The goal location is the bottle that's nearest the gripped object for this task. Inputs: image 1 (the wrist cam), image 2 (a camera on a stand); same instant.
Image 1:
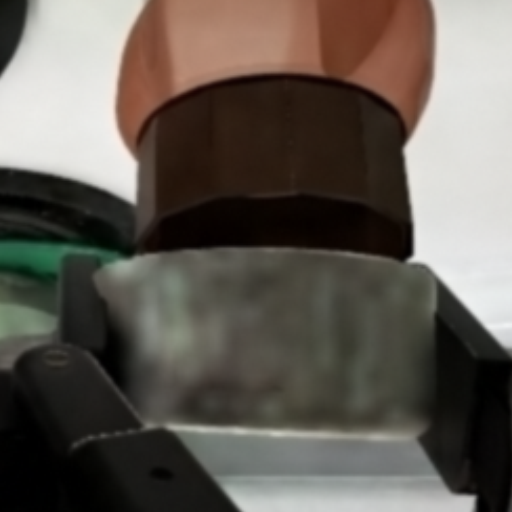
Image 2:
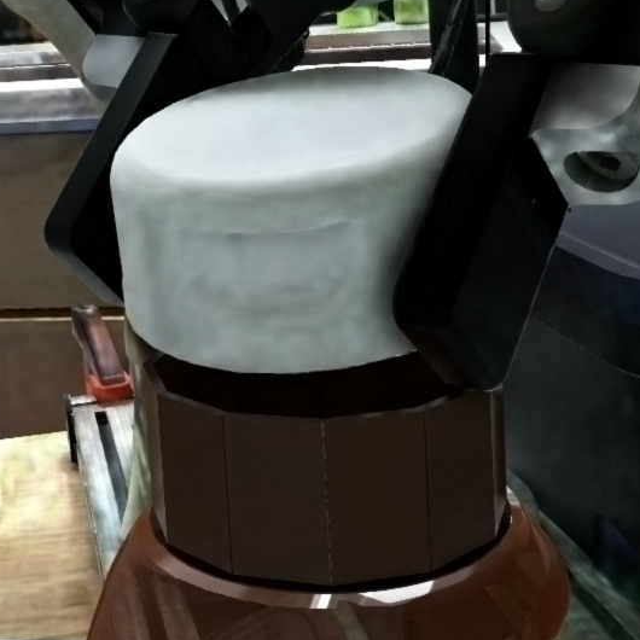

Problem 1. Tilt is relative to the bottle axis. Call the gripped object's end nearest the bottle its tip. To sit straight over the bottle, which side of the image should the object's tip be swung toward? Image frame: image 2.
Left
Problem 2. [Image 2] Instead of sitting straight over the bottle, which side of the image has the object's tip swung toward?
Right
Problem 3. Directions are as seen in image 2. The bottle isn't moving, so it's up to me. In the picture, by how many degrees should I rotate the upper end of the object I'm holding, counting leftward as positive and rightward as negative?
-5°
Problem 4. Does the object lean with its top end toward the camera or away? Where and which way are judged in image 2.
toward
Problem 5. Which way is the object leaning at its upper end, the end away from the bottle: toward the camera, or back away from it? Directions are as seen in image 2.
Toward the camera
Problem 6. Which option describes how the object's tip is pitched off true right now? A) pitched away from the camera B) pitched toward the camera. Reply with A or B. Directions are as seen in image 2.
A
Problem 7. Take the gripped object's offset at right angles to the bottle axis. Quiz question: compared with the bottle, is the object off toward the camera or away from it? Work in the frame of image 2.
Away from it
